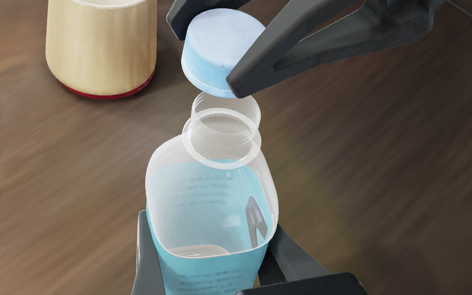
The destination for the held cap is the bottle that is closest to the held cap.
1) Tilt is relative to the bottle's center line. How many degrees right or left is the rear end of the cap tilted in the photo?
3° right.

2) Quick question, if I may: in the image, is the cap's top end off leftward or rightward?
It is off 3° rightward.

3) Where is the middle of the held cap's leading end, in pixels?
(222, 67)

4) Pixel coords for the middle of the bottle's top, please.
(227, 109)

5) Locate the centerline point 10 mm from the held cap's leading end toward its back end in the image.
(228, 47)

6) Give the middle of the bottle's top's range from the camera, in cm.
26.0 cm

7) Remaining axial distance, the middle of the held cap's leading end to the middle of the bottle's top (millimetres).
20 mm

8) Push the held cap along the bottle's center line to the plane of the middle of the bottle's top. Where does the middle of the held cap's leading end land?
(215, 105)
